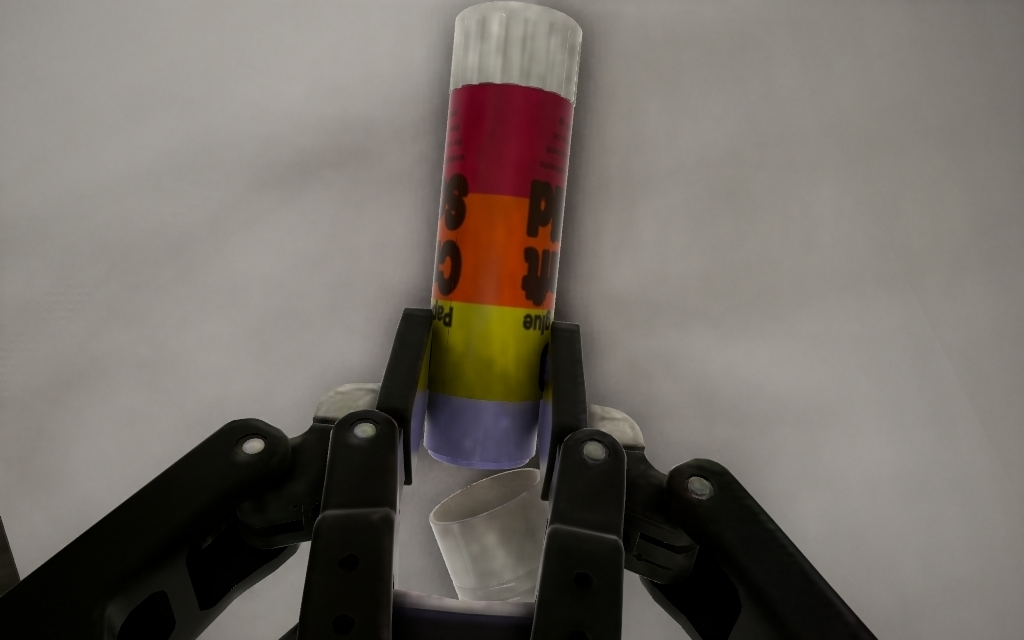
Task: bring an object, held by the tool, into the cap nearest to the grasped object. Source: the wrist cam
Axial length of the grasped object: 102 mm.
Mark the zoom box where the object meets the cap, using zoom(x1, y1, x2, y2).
zoom(60, 40, 660, 640)
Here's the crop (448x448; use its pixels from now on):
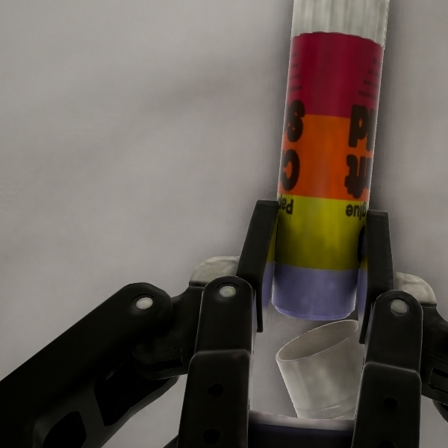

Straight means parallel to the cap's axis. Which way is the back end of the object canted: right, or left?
It's canted right.

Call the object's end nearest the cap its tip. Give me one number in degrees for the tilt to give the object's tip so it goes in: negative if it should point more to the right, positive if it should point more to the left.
-26°

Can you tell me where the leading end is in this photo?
(312, 310)

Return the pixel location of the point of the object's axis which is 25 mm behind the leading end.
(319, 233)

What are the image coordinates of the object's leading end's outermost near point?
(315, 321)

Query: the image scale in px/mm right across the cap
3.2

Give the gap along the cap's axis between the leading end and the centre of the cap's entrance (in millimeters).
8.9 mm

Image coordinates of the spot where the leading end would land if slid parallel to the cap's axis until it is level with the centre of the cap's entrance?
(322, 336)
